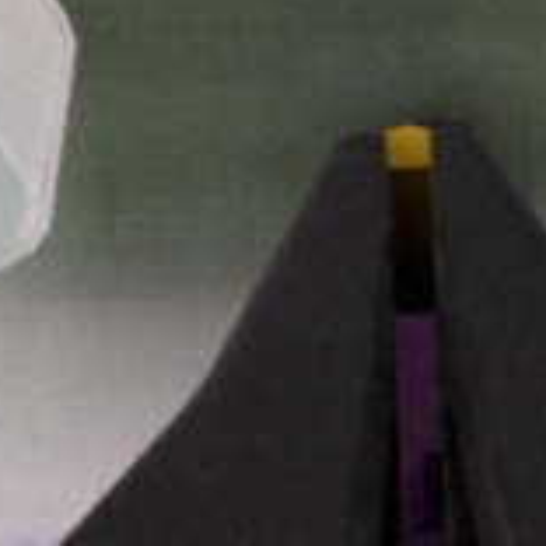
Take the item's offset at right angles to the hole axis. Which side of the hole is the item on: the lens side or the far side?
the far side

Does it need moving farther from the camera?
No.

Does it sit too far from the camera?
Yes.

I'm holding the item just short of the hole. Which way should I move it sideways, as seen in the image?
Right.

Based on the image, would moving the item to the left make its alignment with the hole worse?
Yes
